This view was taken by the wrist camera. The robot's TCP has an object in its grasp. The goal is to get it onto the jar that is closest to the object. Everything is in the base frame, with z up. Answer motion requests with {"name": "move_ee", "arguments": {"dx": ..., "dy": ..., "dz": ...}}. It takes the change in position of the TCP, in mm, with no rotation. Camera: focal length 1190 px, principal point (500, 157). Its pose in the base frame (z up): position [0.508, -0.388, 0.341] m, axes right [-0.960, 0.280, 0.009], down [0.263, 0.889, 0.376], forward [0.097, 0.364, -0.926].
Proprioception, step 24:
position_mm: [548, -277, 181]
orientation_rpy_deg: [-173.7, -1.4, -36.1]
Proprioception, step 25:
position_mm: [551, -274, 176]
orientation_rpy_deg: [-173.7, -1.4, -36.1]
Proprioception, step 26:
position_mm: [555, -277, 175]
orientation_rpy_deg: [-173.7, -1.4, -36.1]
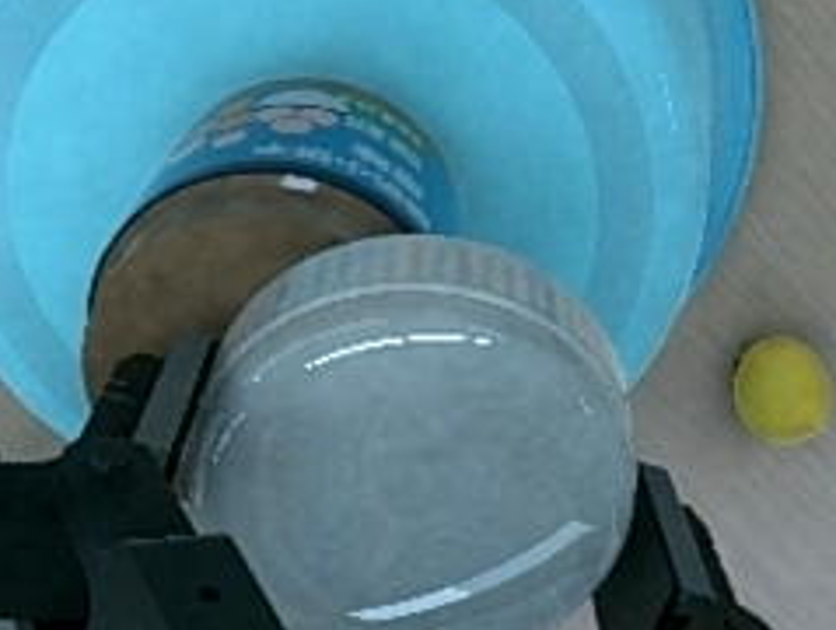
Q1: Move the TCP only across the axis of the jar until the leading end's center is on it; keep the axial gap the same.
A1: {"name": "move_ee", "arguments": {"dx": 26, "dy": -10, "dz": 0}}

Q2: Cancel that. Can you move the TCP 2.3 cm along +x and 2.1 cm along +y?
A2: {"name": "move_ee", "arguments": {"dx": 23, "dy": 21, "dz": 0}}

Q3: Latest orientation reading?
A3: [-173.7, -1.4, -36.1]
